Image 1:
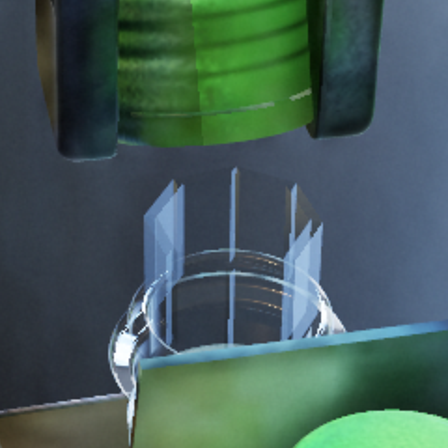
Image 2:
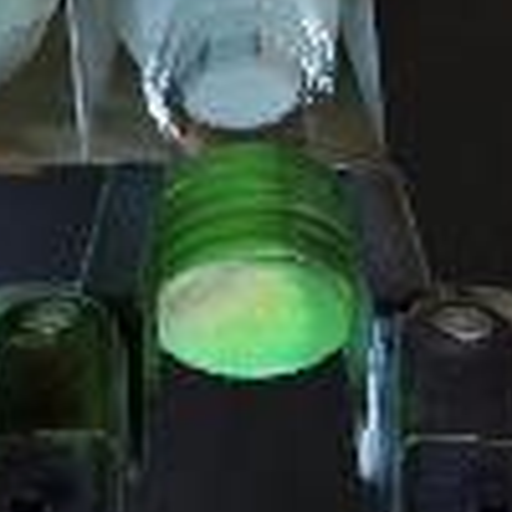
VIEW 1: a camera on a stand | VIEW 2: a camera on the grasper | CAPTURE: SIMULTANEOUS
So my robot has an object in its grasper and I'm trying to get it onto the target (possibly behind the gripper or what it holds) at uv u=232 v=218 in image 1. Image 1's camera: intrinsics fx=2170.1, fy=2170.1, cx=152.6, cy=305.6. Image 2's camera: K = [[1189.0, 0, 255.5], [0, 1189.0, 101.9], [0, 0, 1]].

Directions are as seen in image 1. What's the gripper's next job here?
Swing the object's back end 6° right and 24° towards the camera, pivoting on its leading end. Shift the object 3.0 mm right and 7.9 mm towards the camera. Then push it straight on.
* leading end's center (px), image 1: (208, 122)
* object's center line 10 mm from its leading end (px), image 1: (201, 37)
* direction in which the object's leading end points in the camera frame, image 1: [0.09, 0.96, 0.28]
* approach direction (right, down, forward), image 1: [0.01, 0.77, 0.64]
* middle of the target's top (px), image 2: (241, 127)
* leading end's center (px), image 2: (250, 209)
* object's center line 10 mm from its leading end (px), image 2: (252, 271)
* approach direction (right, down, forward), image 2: [-0.02, -0.35, 0.94]
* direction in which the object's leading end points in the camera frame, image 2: [-0.03, -0.71, 0.71]
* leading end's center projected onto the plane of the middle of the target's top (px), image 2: (249, 183)
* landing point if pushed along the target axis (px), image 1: (208, 177)
